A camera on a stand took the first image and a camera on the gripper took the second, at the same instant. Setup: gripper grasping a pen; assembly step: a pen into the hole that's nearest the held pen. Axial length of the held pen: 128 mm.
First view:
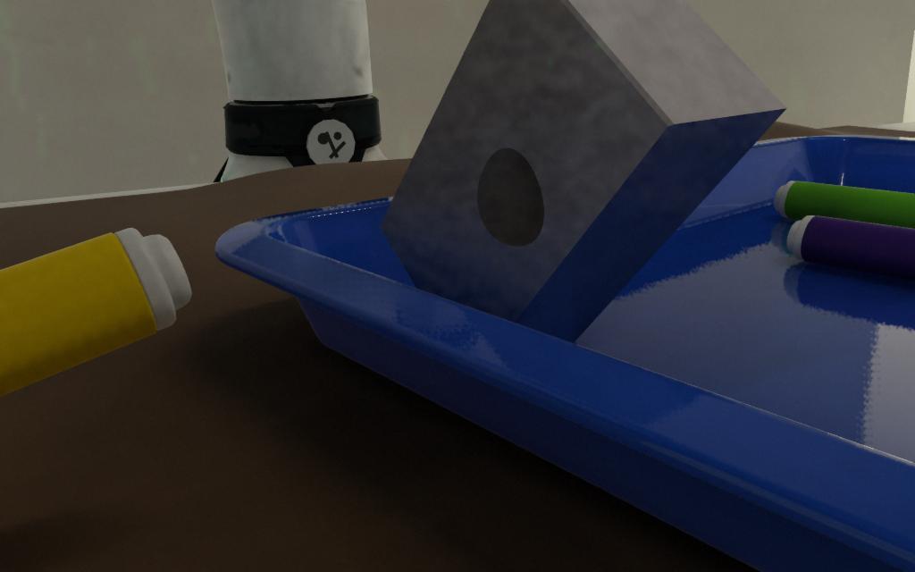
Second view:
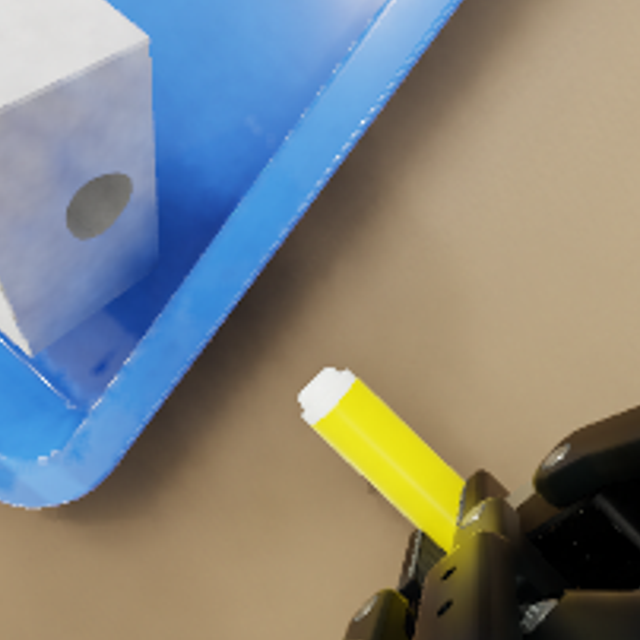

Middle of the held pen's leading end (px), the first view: (179, 267)
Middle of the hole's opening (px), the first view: (509, 199)
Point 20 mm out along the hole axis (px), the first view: (428, 215)
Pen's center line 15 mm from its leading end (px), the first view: (74, 306)
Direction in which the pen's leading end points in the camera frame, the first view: [0.81, -0.37, 0.44]
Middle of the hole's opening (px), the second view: (99, 206)
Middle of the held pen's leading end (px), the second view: (312, 382)
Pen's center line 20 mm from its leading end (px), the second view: (374, 441)
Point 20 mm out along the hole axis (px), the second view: (159, 258)
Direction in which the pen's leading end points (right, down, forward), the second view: [-0.72, -0.69, -0.11]
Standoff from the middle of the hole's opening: 67 mm
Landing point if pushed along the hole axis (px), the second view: (103, 200)
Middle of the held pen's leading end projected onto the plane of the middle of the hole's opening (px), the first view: (514, 201)
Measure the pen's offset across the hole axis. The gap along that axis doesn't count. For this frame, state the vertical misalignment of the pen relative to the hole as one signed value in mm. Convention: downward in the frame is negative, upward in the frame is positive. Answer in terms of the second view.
+2 mm
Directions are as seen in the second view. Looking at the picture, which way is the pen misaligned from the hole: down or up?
Up
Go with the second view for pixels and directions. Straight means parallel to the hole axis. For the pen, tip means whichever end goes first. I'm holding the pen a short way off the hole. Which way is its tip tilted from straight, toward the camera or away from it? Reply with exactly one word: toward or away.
toward
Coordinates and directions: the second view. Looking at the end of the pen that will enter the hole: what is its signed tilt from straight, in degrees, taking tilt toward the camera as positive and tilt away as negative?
13°
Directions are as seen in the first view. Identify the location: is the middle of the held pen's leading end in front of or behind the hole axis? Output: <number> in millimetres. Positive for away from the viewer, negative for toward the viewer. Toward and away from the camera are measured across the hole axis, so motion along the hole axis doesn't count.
-2
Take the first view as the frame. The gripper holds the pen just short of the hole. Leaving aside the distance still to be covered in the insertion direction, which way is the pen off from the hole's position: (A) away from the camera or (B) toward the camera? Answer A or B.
B
